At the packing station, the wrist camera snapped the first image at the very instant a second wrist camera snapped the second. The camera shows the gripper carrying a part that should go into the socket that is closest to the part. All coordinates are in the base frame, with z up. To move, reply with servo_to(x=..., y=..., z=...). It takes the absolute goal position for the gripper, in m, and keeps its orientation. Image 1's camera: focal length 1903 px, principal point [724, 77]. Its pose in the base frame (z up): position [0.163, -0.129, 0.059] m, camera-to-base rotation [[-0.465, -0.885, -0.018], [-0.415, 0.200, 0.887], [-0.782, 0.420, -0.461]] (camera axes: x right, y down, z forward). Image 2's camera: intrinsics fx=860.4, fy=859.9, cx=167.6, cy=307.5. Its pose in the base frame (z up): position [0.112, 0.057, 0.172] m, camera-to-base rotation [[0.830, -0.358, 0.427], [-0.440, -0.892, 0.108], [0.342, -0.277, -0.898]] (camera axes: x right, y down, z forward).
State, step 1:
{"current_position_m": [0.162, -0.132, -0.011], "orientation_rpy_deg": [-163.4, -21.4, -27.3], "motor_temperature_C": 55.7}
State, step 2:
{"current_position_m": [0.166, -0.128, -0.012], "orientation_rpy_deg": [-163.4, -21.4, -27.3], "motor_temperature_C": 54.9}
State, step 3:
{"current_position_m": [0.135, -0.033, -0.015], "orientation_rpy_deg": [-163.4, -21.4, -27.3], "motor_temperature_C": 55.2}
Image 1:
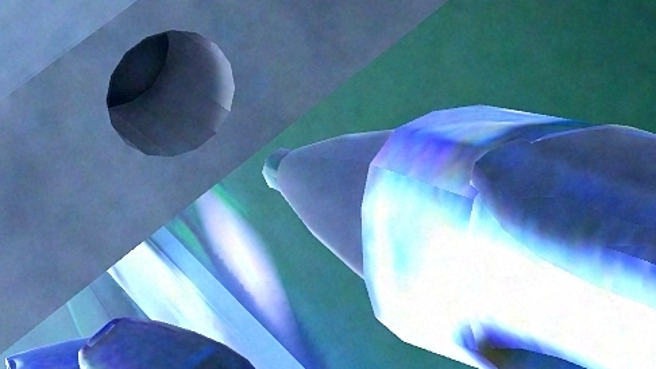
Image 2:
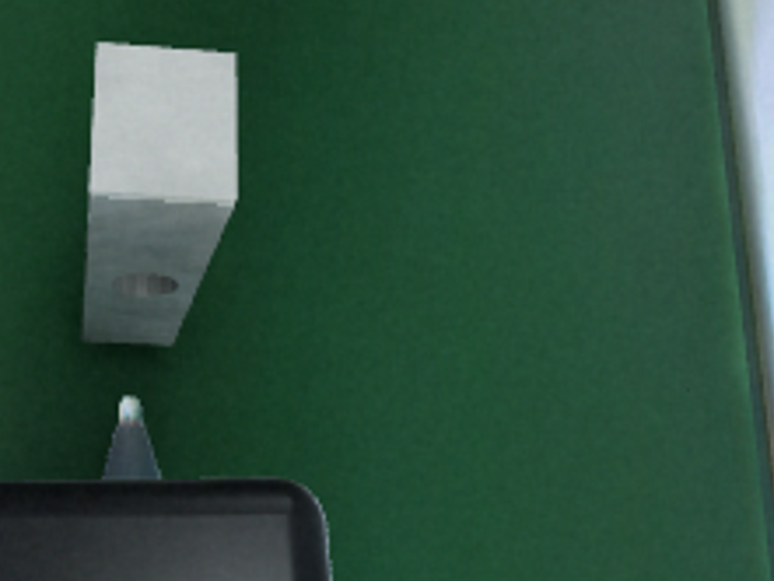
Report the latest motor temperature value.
55.2 C

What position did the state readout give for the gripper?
[0.135, -0.033, -0.015]
